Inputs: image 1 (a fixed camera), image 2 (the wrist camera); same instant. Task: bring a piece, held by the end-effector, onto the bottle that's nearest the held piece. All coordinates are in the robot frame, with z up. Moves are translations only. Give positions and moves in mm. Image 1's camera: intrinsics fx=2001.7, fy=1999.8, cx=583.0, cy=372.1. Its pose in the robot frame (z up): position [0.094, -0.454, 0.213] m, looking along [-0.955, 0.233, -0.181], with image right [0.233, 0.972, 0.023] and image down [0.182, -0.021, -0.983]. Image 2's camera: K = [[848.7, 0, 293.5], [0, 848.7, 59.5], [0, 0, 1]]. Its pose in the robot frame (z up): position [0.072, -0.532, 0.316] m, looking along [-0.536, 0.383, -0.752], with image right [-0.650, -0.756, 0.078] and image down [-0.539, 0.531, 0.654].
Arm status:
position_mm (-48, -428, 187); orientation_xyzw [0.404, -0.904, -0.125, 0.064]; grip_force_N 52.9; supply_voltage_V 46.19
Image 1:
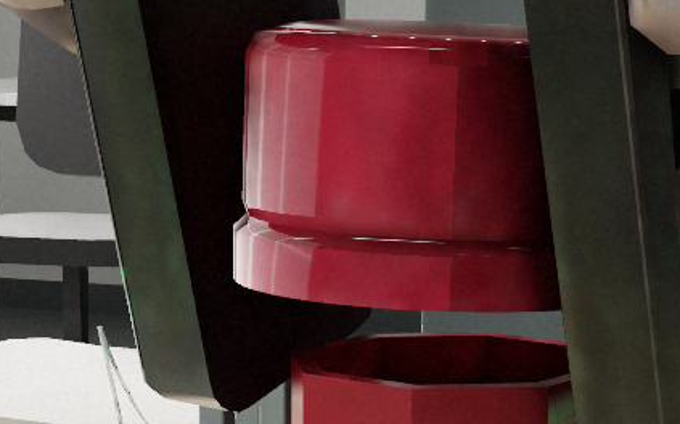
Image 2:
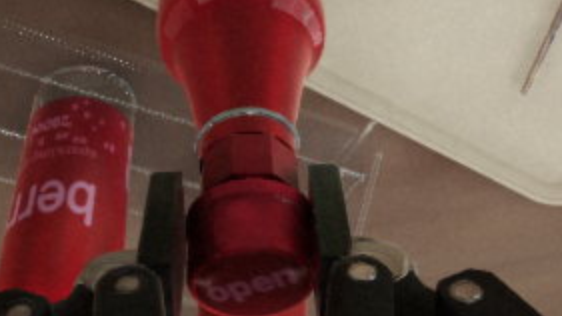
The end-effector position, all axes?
(-48, -428, 187)

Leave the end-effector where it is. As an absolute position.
(-48, -428, 187)
